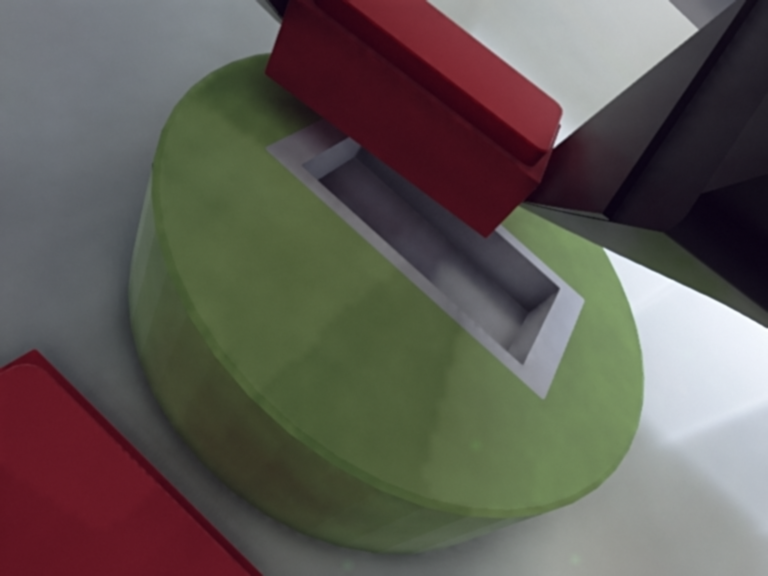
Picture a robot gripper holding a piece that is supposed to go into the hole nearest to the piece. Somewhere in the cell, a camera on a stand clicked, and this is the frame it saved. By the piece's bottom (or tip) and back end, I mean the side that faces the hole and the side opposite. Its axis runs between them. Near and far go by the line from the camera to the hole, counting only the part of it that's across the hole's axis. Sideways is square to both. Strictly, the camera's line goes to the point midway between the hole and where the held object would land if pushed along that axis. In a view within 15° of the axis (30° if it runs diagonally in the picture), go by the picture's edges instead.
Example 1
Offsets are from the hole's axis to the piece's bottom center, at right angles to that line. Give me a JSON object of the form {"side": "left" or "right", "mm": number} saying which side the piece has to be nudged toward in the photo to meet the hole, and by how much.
{"side": "right", "mm": 23}

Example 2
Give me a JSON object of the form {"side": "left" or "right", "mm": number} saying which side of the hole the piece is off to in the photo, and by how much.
{"side": "left", "mm": 23}

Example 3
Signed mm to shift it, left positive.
-23 mm

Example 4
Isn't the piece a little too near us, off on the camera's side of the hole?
No

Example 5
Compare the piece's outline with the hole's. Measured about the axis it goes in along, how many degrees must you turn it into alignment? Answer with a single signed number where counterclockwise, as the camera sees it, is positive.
-8 degrees
